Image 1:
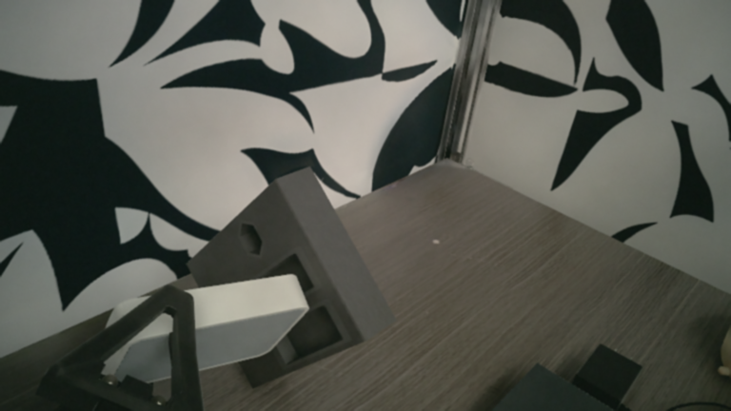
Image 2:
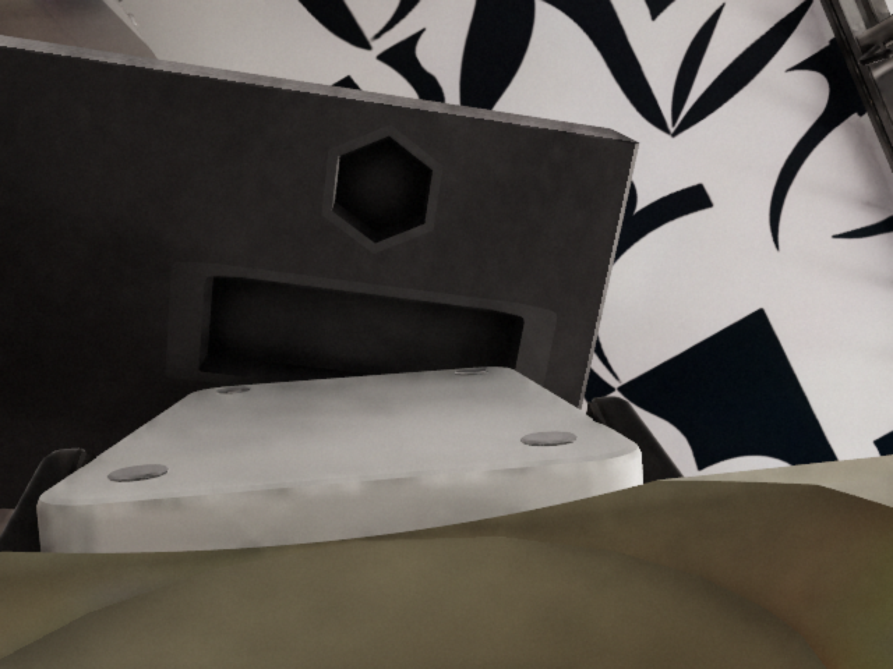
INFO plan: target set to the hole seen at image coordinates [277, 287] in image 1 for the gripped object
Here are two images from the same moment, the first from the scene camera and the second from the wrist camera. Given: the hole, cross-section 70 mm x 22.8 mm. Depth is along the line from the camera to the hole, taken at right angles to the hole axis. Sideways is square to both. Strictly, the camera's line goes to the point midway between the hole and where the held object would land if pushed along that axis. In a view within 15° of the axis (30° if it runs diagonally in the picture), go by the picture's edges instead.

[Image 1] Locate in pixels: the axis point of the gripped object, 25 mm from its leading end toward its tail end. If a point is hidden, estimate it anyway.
(246, 322)

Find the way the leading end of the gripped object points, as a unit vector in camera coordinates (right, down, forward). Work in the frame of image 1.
[0.78, -0.06, 0.62]

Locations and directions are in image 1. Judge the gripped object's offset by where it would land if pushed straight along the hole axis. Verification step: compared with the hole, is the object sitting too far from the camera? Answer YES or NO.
NO

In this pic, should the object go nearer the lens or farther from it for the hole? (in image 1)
Farther

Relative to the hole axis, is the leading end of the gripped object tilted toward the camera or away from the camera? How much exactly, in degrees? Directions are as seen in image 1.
1 deg toward

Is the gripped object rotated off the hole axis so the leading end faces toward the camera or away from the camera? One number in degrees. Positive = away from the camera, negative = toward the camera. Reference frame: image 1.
-1

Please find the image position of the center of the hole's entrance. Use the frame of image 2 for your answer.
(362, 342)

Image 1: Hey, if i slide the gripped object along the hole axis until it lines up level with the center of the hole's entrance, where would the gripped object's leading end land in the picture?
(291, 310)

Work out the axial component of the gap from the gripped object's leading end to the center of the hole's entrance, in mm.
6

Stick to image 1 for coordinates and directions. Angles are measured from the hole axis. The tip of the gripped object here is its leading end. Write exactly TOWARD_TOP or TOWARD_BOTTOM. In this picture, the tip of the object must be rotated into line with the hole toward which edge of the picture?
TOWARD_TOP

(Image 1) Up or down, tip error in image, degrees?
Down 16°

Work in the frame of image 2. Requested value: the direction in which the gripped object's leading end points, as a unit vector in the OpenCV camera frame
[-0.09, -0.06, 0.99]

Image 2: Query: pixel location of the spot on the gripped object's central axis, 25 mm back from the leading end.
(357, 444)

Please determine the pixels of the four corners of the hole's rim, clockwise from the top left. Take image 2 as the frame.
(205, 272), (525, 314), (507, 407), (198, 371)

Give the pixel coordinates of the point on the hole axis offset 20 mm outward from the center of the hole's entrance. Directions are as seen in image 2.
(359, 376)

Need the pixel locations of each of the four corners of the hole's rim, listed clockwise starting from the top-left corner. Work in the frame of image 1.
(244, 288), (295, 251), (314, 286), (261, 318)

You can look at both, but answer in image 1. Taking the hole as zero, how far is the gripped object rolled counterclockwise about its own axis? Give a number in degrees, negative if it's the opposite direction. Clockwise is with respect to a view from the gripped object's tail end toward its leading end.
+11

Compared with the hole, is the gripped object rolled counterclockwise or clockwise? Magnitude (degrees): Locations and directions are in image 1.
11 deg counterclockwise

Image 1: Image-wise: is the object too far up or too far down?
Too far down

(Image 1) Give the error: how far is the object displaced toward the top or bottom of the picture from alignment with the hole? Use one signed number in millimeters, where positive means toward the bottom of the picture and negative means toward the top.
+17 mm

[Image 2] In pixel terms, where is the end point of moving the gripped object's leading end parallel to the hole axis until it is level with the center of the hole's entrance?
(358, 412)

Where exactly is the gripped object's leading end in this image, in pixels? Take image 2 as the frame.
(357, 424)

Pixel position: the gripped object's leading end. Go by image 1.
(283, 315)
